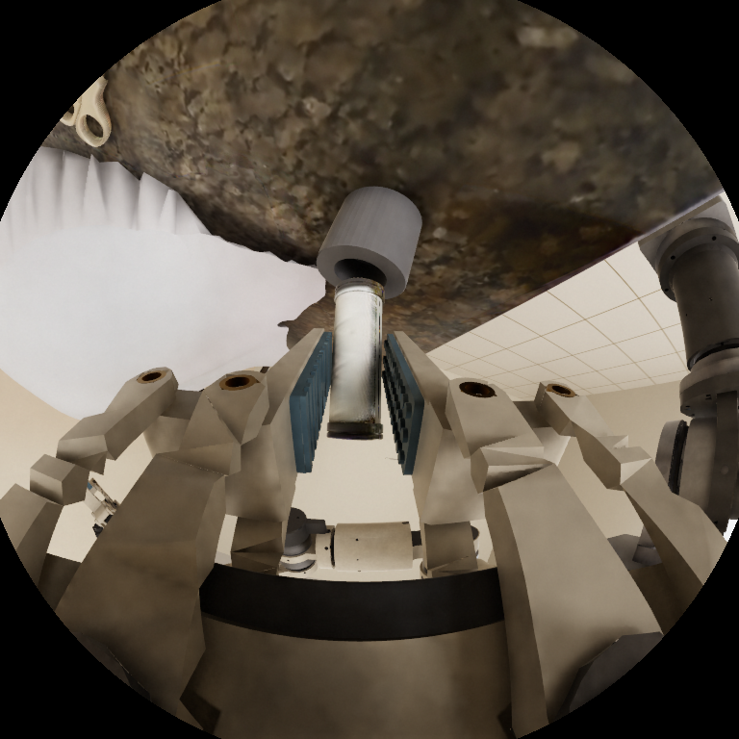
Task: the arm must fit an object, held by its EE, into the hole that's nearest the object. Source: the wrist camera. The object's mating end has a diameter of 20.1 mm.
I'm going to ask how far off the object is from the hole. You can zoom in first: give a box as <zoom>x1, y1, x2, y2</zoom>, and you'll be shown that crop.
<zoom>220, 220, 520, 520</zoom>
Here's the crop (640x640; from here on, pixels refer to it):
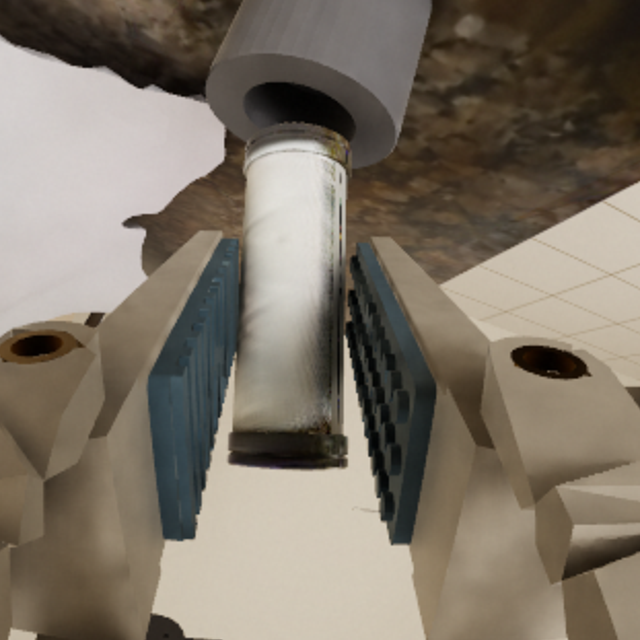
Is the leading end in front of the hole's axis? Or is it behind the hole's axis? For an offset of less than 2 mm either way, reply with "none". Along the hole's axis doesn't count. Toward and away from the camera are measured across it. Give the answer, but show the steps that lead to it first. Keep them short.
Leading end at [298, 149], hole at [298, 118]
Gap along the axis ≈ 7.1 mm
Pushed straight in, it lands at [308, 119]
Its miss has a component of 2.1 px toward the viewer
Scale that way ≈ 2.61 px/mm
Offset = 2.1 / 2.61 = 0.8 mm
Answer: none
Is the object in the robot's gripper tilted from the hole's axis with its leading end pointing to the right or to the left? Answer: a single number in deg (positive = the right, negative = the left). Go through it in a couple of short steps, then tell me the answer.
Leading end at [298, 149]
50 mm back along its center line: [289, 416]
If it were straight, that would be at [216, 404]
The difference has a component of 73.2 px to the right
At about 5.94 px/mm, that's 73.2 / 5.94 = 12.3 mm
Its rear end leans asin(12.3 / 50) = 14° that way, so its leading end points to the left
Answer: -14
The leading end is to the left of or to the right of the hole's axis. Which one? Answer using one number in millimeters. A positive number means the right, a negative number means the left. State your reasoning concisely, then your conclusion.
Leading end at [298, 149], hole at [298, 118]
Gap along the axis ≈ 7.1 mm
Pushed straight in, it lands at [308, 119]
Its miss has a component of 10.1 px to the right
Scale that way ≈ 5.09 px/mm
Offset = 10.1 / 5.09 = 2.0 mm
Answer: 2.0
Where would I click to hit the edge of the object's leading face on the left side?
[245, 143]
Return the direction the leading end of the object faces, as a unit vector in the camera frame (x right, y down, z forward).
[0.02, -0.97, 0.23]
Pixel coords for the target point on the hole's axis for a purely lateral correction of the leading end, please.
[288, 147]
